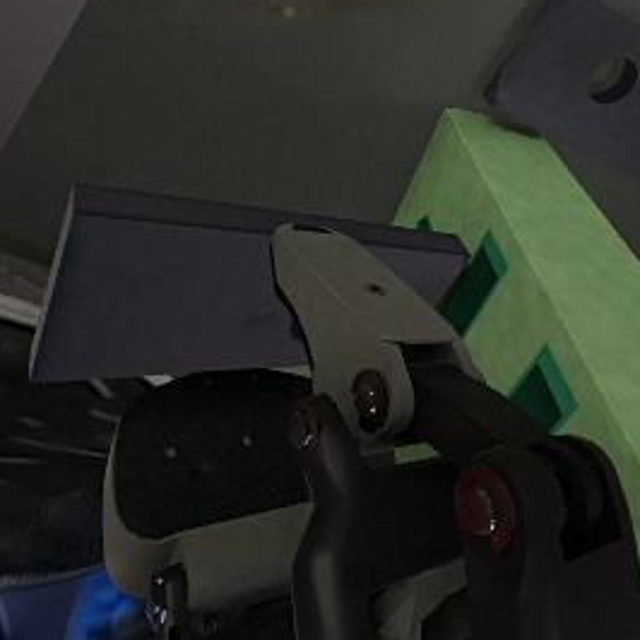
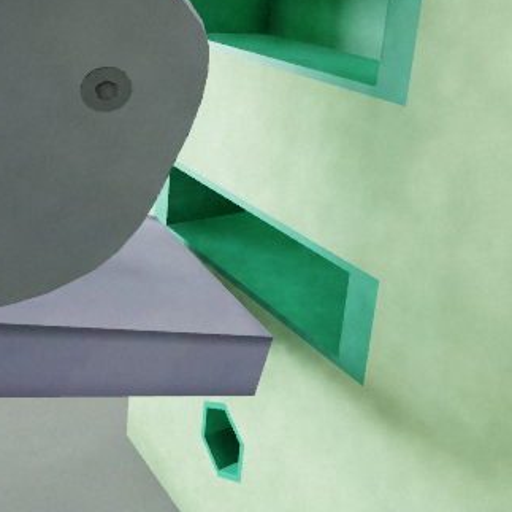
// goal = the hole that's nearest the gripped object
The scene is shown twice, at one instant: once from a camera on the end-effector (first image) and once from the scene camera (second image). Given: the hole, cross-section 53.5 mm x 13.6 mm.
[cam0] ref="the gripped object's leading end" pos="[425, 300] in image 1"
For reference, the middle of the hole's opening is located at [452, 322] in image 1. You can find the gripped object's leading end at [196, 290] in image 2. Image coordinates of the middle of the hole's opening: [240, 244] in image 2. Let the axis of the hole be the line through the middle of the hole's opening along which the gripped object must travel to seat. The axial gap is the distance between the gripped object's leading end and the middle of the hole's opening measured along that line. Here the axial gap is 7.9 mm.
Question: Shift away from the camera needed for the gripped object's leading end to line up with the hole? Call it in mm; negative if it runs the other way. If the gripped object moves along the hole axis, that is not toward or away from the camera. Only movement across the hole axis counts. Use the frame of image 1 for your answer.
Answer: -4.5
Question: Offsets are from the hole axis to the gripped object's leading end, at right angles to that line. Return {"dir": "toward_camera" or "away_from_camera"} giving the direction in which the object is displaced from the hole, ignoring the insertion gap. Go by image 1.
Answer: {"dir": "away_from_camera"}
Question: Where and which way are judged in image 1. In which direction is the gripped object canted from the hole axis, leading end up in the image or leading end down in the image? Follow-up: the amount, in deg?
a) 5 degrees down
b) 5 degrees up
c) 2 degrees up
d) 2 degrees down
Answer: b
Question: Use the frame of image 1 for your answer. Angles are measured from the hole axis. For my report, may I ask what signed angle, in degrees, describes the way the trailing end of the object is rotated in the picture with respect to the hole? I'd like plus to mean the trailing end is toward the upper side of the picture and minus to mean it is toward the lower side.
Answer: -5°
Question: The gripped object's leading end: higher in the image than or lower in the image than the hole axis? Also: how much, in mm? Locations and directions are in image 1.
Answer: Higher, 5.8 mm
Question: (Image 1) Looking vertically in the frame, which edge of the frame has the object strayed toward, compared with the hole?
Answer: The top edge
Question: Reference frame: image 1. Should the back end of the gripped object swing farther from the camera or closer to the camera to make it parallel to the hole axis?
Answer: Farther
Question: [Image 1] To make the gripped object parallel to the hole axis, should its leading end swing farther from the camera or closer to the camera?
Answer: Closer
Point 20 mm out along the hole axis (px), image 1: [393, 316]
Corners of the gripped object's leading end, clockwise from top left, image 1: [456, 234], [471, 256], [396, 360], [385, 337]
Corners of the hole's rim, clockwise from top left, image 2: [170, 163], [349, 272], [338, 357], [166, 225]
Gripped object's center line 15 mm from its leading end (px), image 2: [114, 283]
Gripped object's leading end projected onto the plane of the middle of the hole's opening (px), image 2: [234, 280]
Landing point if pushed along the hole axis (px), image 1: [447, 302]
